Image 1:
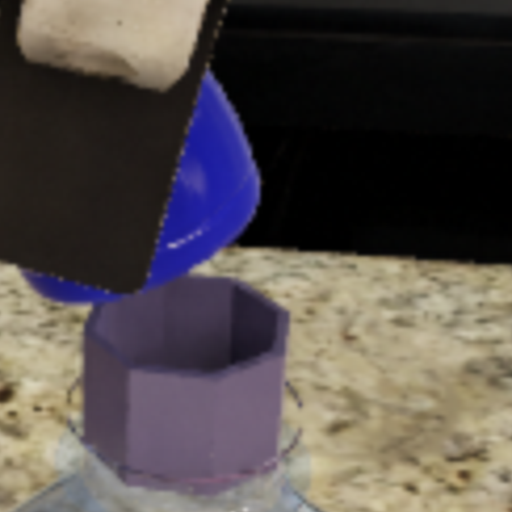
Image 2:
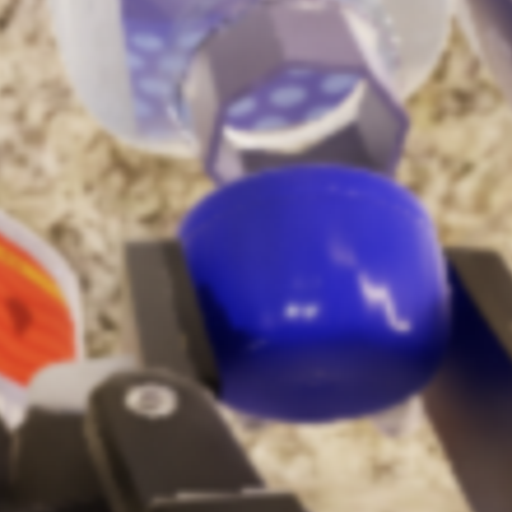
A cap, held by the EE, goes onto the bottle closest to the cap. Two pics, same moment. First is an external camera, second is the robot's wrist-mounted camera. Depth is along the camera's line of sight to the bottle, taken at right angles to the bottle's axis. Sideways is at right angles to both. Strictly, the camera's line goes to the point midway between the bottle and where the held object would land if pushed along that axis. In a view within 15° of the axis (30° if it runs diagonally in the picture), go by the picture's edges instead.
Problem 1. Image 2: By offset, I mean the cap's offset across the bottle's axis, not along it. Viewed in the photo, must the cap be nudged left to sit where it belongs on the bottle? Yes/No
No
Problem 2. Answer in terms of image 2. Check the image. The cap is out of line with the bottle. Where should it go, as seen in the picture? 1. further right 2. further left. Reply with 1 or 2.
1
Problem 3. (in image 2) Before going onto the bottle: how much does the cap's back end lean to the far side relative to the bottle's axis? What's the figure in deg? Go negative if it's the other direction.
22
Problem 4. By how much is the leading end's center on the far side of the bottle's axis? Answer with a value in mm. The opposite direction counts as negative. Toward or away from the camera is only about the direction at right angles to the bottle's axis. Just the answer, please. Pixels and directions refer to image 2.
4
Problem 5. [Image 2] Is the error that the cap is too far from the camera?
Yes
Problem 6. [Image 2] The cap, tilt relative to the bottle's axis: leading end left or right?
Right
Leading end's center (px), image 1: [145, 238]
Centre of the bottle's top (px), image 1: [186, 321]
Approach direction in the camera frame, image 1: [0.02, 0.92, 0.40]
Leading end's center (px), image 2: [300, 228]
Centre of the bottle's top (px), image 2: [306, 147]
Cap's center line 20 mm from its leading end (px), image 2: [316, 379]
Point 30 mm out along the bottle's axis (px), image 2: [357, 294]
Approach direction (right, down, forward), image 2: [0.01, -0.50, 0.87]
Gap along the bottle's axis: 10 mm
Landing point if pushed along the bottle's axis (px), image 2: [286, 182]
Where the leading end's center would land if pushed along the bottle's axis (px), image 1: [144, 310]
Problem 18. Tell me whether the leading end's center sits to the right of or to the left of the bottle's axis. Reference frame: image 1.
Left
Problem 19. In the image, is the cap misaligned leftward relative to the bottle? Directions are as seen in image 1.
Yes
